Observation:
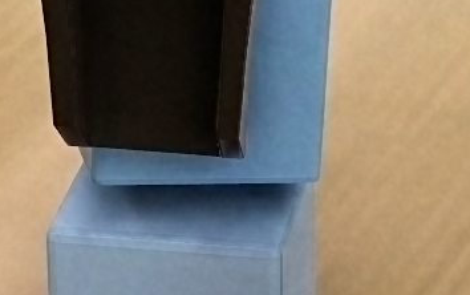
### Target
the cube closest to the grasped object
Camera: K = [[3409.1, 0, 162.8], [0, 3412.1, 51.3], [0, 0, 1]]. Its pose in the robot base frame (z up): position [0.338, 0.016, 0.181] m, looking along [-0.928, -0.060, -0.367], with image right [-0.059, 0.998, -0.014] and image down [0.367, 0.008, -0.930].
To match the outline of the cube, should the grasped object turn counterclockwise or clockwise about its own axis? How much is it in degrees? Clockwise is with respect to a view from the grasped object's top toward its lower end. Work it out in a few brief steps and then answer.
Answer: Across its lower end, its midline runs from (73, 143) to (299, 141)
Matched to the cube, that would run from (75, 129) to (299, 155)
So it's rolled about 21° counterclockwise
Final answer: Clockwise, 21°

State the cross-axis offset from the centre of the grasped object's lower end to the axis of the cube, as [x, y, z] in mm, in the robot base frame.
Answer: [6.5, -0.2, 0.0]

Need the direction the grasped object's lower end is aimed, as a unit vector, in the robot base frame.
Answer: [0.05, -0.06, -1.00]

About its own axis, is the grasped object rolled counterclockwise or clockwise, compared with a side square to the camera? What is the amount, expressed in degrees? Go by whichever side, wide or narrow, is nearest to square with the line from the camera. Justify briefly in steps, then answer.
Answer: Across its lower end, its midline runs from (73, 143) to (299, 141)
Square to the camera, that would run from (72, 136) to (301, 148)
So it's rolled about 11° counterclockwise
Final answer: Counterclockwise, 11°

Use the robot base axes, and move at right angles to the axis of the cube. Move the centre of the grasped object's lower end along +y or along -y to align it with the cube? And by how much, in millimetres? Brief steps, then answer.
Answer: Move right ≈ -0.6 mm, along [-0.06, 1.00, 0.00]
Move farther from the camera ≈ -6.5 mm, along [-1.00, -0.06, 0.00]
y: -0.6 × 1.0 + -6.5 × -0.06 = -0.2 mm
Final answer: -y, 0.2 mm

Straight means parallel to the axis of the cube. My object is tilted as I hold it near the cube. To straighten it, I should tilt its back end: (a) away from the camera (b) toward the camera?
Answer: b

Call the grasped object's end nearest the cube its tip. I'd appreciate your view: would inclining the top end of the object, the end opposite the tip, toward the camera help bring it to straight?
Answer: Yes

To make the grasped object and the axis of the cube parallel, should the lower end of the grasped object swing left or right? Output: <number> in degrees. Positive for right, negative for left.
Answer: 4

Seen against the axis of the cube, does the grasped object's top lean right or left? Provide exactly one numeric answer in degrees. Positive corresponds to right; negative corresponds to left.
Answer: 4

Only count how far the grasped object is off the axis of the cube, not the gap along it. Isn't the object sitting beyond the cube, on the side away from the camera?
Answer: Yes

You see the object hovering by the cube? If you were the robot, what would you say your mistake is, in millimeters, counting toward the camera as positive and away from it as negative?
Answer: -6.5 mm
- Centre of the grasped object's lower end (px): (187, 142)
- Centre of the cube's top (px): (183, 188)
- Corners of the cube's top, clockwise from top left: (93, 134), (318, 149), (279, 246), (40, 229)
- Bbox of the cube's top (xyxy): [40, 134, 318, 246]
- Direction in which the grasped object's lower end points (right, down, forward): [-0.05, 0.95, 0.32]
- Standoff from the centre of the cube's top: 3.4 mm
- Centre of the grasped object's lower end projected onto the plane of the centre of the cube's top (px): (187, 167)
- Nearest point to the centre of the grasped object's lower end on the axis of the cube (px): (182, 163)
